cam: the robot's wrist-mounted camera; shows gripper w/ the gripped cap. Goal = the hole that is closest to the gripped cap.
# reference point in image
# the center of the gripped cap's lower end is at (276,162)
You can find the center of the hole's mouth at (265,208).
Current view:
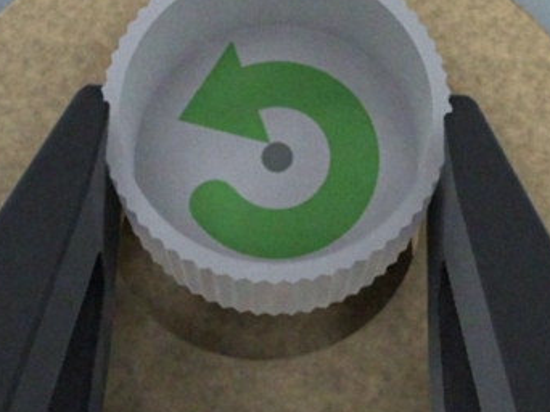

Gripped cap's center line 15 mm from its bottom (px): (276,114)
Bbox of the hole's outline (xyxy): [109, 74, 419, 359]
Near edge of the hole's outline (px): (266,360)
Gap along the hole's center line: 8.2 mm
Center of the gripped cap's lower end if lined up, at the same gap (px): (265,172)

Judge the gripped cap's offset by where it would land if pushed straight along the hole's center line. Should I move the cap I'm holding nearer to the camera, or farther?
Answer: I should move it nearer.

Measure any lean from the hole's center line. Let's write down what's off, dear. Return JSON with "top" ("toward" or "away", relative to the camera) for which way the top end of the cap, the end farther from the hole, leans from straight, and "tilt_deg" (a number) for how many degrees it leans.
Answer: {"top": "toward", "tilt_deg": 10.2}

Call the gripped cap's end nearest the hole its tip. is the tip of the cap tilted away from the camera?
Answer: yes

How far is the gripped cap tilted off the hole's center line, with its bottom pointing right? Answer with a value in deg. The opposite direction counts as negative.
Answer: +0.1
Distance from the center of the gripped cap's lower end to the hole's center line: 1.6 mm
